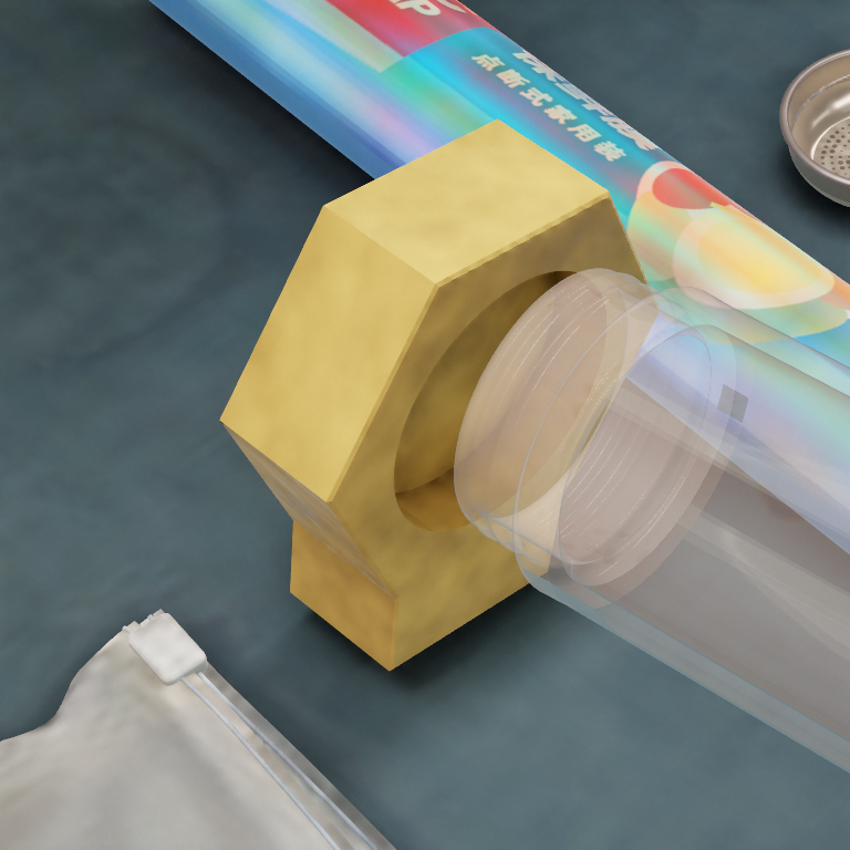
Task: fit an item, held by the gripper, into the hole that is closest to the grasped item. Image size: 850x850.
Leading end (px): (544, 398)
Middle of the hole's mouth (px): (502, 403)
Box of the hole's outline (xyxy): [394, 271, 606, 531]
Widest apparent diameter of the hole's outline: 302 px
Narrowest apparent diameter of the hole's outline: 147 px
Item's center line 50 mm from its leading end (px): (746, 510)
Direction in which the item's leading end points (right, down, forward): [-0.76, -0.44, 0.48]
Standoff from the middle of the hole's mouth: 4.2 mm
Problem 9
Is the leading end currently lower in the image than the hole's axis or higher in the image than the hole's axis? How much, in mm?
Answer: Higher, 5.6 mm
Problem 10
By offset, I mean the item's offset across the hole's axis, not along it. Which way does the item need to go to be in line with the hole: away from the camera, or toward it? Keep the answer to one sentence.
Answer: It needs to go toward the camera.
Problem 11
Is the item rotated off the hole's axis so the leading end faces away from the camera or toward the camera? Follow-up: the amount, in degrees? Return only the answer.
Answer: Toward, 1°
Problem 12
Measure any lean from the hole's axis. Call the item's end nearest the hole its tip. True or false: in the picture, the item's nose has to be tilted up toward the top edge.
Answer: True
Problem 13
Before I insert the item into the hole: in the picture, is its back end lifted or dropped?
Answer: Lifted
